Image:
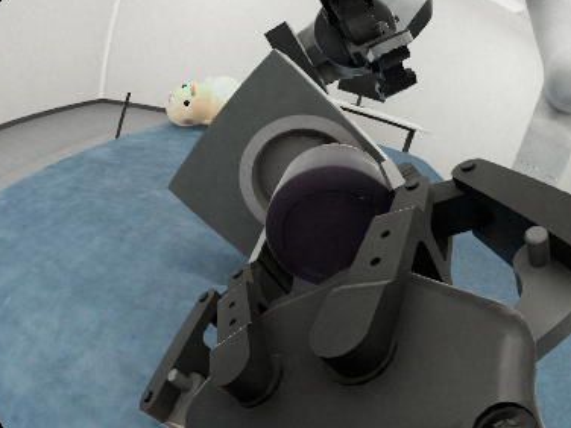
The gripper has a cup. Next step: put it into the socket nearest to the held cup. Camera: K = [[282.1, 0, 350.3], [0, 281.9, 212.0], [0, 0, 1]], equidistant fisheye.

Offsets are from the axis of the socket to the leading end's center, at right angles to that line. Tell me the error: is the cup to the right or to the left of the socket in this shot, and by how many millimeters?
To the right, 18.6 millimeters
